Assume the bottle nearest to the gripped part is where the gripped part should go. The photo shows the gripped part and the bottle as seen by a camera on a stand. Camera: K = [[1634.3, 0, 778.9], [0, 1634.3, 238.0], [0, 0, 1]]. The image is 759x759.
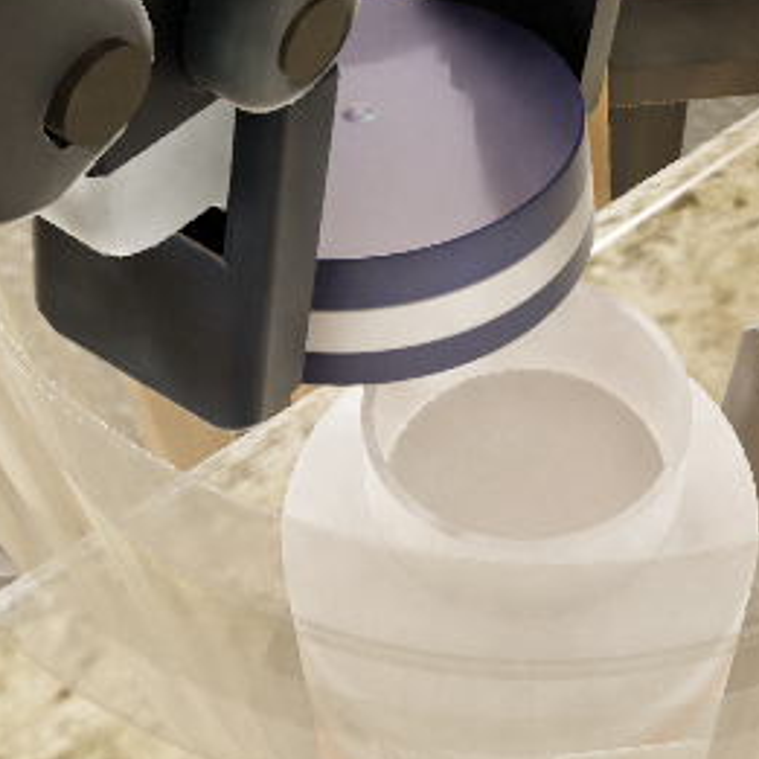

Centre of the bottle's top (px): (529, 404)
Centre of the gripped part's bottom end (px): (374, 232)
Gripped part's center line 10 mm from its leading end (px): (363, 144)
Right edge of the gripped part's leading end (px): (595, 218)
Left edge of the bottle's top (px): (358, 413)
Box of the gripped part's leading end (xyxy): [142, 103, 594, 389]
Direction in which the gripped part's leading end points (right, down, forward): [-0.06, 0.76, 0.65]
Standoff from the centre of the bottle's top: 15 mm
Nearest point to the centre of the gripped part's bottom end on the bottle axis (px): (532, 313)
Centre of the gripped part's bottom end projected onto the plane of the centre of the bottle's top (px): (382, 327)

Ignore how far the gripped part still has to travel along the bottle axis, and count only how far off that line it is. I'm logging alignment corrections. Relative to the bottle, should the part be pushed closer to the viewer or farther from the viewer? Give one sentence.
It should be pushed closer to the viewer.

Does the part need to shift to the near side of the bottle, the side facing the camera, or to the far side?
near

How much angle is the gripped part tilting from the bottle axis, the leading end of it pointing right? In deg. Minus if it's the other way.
2

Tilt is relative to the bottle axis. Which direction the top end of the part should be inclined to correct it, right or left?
It should be inclined to the right.

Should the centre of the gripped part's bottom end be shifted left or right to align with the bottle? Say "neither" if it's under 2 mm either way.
Right

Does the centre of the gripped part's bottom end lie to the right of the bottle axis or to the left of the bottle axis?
Left

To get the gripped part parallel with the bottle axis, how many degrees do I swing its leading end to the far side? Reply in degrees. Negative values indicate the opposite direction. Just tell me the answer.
11

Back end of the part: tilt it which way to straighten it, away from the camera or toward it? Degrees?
Toward the camera, 11°
